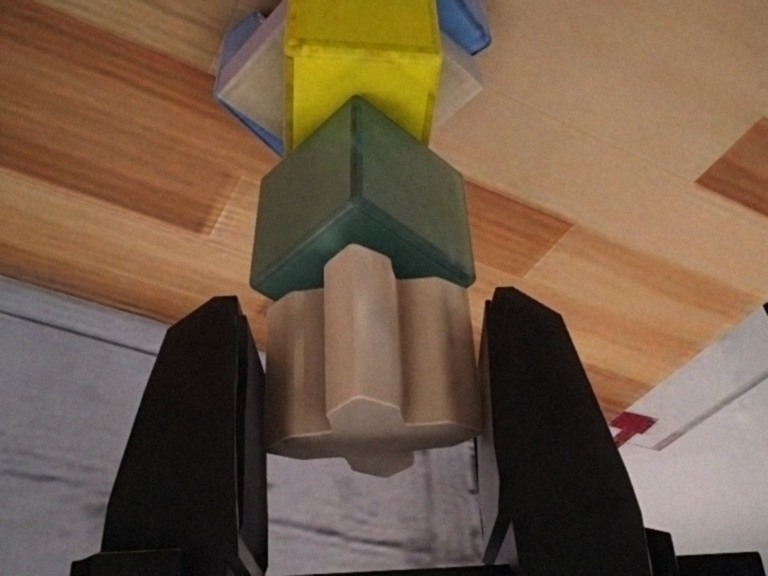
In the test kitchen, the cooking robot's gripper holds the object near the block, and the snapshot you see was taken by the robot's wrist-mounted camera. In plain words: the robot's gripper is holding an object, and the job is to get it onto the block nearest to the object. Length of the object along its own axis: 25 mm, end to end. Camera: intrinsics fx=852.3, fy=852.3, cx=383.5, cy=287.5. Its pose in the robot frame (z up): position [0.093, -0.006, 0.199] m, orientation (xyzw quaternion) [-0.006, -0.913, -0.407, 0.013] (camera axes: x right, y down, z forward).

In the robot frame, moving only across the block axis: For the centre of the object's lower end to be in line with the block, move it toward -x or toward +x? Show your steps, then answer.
Move to the right ≈ -0.7 mm, along [-1.00, 0.01, 0.00]
Move away from the viewer ≈ 5.2 mm, along [0.01, 1.00, 0.00]
x: -0.7 × -1.0 + 5.2 × 0.01 = 0.8 mm
Answer: +x
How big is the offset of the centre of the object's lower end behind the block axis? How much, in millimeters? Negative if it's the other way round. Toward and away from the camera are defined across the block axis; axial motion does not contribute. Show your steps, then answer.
Leading end at [367, 299], block at [363, 286]
Gap along the axis ≈ 7.4 mm
Pushed straight on, it lands at [366, 266]
Its miss has a component of 20.2 px toward the viewer
Scale that way ≈ 3.91 px/mm
Offset = 20.2 / 3.91 = 5.2 mm
Answer: -5.2
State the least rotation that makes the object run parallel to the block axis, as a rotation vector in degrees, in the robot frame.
[11, 1, 0]
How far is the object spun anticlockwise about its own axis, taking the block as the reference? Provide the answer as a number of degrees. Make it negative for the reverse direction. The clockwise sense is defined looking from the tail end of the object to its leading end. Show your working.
Across its leading end, its midline runs from [305, 277] to [423, 319]
Matched to the block, that would run from [309, 274] to [418, 321]
So it's rolled about 6° anticlockwise
Answer: 6
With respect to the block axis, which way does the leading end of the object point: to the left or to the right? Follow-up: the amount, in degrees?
Left, 1 deg
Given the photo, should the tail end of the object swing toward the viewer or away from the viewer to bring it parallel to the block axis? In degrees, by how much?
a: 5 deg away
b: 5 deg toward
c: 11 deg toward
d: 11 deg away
c
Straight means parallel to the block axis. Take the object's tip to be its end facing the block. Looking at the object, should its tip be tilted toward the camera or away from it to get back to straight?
away
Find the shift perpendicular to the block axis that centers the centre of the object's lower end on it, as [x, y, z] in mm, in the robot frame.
[0.7, 5.2, 0.0]
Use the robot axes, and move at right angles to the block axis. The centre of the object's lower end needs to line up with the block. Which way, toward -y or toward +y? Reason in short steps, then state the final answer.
Move to the right ≈ -0.7 mm, along [-1.00, 0.01, 0.00]
Move away from the viewer ≈ 5.2 mm, along [0.01, 1.00, 0.00]
y: -0.7 × 0.01 + 5.2 × 1.0 = 5.2 mm
Answer: +y
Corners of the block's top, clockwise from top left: [245, 290], [356, 199], [480, 283], [368, 358]
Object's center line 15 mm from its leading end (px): [370, 381]
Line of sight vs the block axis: 48 deg
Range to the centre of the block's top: 15.0 cm
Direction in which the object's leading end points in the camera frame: [-0.05, -0.86, 0.52]
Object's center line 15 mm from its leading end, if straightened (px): [368, 372]
